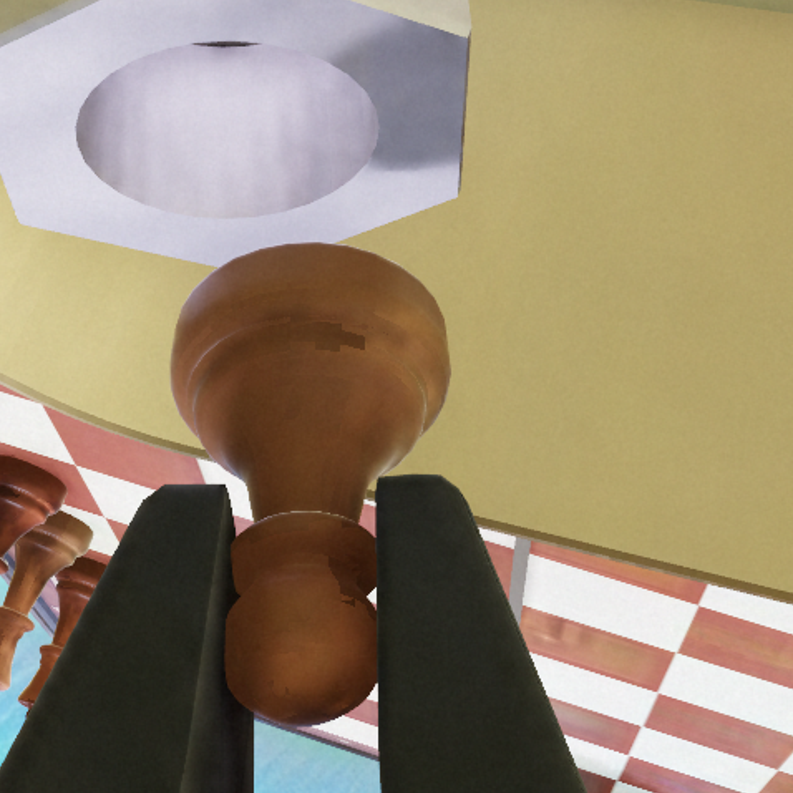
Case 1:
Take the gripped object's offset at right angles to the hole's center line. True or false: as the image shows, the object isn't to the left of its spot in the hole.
True
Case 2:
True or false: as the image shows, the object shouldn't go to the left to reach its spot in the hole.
False
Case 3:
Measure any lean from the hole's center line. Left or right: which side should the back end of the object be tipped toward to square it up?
Right
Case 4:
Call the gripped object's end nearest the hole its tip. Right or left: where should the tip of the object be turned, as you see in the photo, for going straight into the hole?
left
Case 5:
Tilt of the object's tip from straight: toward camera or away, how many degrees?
Away, 14.8°
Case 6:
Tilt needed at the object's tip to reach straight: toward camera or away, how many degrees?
Toward, 14.8°
